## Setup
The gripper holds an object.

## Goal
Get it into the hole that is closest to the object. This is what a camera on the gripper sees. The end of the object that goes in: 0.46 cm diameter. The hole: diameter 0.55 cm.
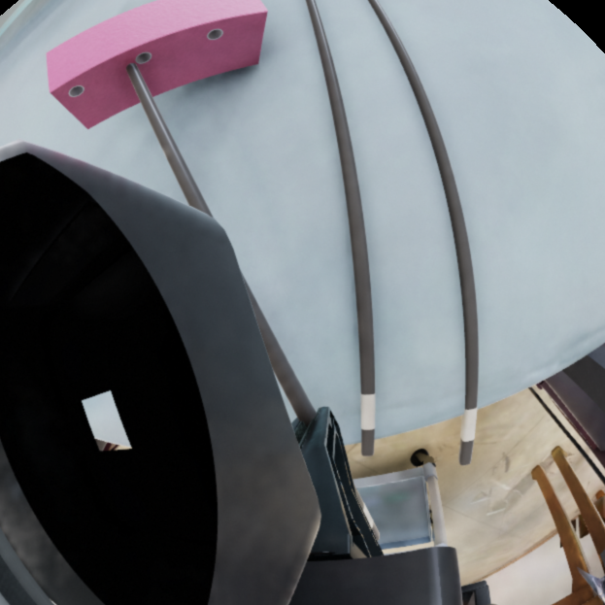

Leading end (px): [130, 65]
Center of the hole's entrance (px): [143, 57]
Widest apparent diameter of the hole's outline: 15 px
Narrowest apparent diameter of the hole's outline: 9 px
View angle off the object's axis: 48.3 deg
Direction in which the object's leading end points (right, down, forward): [-0.43, -0.85, -0.32]
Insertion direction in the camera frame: [-0.36, -0.90, -0.25]
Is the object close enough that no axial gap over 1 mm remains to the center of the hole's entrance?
Yes
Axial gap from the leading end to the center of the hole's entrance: 0.8 mm
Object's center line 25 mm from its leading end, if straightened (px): [143, 107]
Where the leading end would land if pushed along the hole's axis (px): [130, 64]
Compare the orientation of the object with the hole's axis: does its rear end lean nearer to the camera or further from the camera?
Further
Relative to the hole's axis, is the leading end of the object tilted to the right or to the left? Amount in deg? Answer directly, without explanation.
5.0 deg left
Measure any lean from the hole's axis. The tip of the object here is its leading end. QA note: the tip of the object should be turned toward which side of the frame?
Right
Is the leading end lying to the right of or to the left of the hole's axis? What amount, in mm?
5.6 mm left
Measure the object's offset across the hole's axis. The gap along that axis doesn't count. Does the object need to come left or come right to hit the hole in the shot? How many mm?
Right, 5.6 mm
